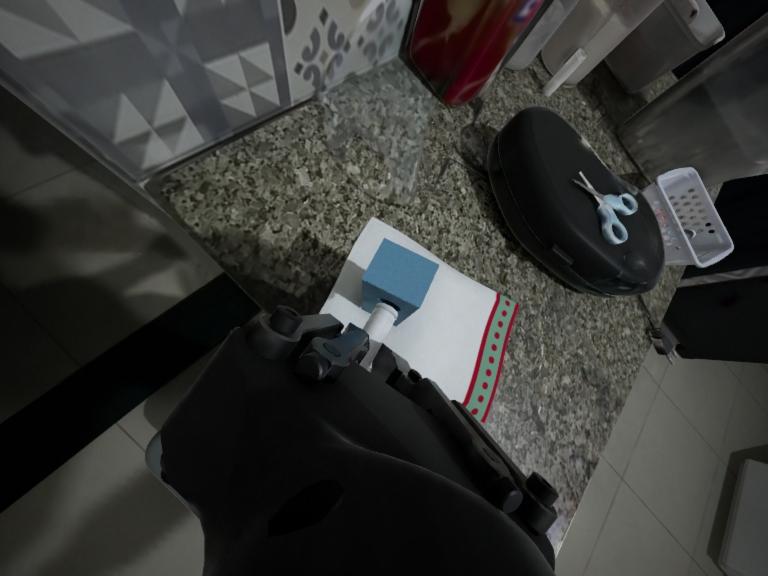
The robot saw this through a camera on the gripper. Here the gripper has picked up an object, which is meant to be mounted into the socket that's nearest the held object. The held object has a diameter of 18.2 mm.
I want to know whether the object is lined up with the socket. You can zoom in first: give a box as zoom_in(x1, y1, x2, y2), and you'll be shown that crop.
zoom_in(340, 260, 440, 360)
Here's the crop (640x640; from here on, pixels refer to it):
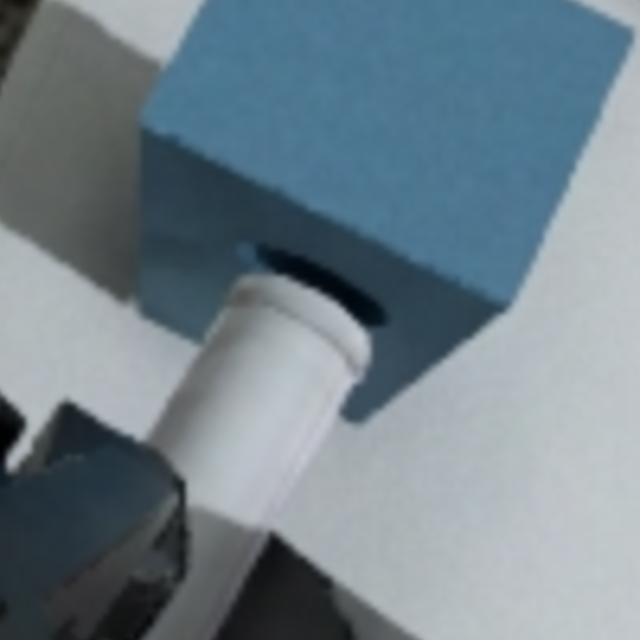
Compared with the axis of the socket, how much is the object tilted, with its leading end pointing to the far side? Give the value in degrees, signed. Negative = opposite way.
10.3
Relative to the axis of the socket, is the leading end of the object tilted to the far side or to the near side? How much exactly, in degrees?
10.3 degrees to the far side
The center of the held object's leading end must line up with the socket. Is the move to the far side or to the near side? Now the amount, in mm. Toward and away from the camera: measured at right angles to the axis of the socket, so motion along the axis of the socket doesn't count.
Can't tell exactly from this view: probably between 11.0 mm to the near side and 2.0 mm to the far side. A closer look or another angle would help.
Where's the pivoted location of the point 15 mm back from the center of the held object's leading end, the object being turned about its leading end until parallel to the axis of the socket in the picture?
(246, 433)
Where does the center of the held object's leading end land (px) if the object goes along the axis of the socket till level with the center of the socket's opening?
(314, 295)
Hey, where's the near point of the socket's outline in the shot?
(321, 266)
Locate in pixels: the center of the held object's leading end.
(303, 317)
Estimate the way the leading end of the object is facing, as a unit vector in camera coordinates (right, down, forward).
[0.46, -0.76, 0.45]
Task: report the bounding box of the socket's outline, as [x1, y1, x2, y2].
[236, 243, 389, 326]
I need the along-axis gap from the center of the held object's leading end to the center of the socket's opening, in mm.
2.9
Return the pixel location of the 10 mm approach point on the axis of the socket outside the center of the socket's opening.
(274, 362)
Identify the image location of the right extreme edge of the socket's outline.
(388, 323)
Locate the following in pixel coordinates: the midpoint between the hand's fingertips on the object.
(184, 503)
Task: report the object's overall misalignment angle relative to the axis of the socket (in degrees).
10.7
